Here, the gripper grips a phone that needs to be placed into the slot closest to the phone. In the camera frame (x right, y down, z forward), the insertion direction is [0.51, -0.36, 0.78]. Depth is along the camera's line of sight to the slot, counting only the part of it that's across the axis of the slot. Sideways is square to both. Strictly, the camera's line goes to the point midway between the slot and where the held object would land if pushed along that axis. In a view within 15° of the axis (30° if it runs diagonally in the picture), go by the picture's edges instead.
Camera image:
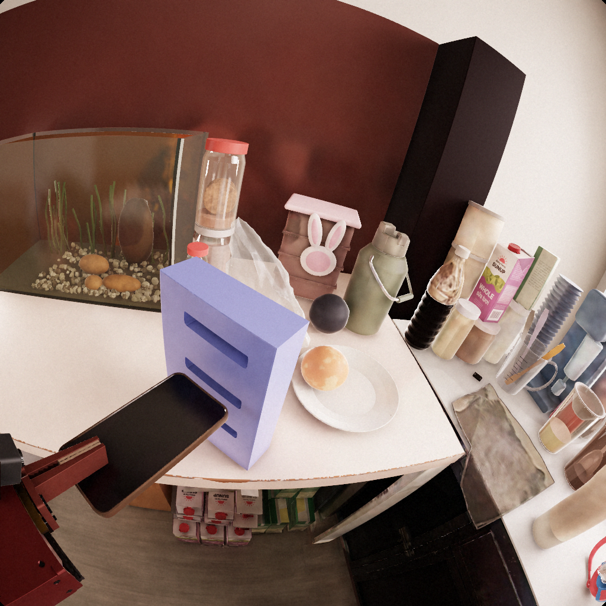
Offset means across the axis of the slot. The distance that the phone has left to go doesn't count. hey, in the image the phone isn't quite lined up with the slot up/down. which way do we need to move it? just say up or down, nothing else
up
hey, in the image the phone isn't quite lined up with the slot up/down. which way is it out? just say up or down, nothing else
down
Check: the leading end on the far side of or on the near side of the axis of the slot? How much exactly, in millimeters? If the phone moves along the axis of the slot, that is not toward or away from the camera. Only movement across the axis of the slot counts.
Hard to tell from this view: probably between 12.0 mm to the near side and 2.0 mm to the near side. A closer look or another angle would help.
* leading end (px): (204, 391)
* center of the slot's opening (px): (211, 382)
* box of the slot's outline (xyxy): [184, 356, 241, 410]
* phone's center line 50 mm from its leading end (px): (166, 420)
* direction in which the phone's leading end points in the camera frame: [0.51, -0.35, 0.79]
